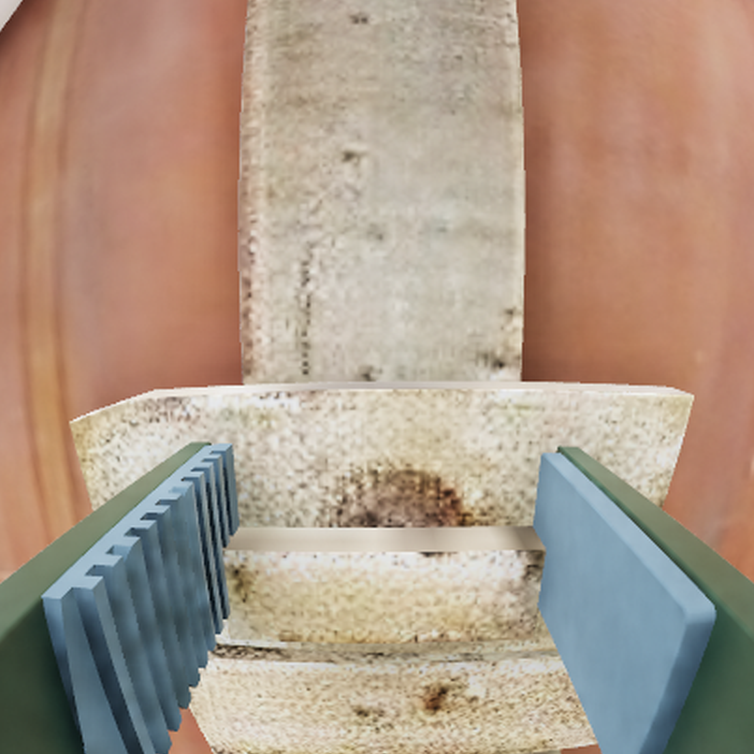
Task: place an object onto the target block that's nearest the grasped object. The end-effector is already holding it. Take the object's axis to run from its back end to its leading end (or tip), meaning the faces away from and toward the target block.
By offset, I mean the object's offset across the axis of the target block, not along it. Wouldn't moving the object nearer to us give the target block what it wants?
Yes
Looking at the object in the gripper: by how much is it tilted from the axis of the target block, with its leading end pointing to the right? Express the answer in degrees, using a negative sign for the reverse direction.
0
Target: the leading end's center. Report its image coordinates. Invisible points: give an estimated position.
(382, 572)
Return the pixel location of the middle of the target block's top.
(382, 540)
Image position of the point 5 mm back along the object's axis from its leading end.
(382, 587)
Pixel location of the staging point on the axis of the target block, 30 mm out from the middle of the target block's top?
(382, 652)
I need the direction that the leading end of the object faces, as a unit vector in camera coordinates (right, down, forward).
[0.00, -0.33, 0.94]
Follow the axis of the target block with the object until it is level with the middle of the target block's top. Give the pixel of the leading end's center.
(382, 567)
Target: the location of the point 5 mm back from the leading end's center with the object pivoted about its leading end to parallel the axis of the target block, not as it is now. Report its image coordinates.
(382, 587)
